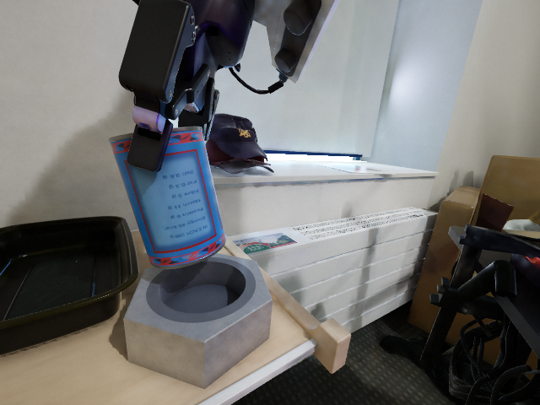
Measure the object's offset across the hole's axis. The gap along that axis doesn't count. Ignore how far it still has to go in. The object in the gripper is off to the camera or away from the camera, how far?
Away from the camera, 25.0 mm.
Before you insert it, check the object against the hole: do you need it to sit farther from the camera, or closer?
Closer
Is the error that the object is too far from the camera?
Yes
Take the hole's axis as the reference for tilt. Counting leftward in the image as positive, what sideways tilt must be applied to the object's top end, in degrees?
-12°
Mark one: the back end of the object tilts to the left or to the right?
left
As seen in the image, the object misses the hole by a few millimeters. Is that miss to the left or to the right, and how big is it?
To the left, 13.2 mm
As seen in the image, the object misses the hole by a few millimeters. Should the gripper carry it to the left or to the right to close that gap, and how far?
To the right, 13.2 mm
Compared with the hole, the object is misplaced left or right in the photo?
Left
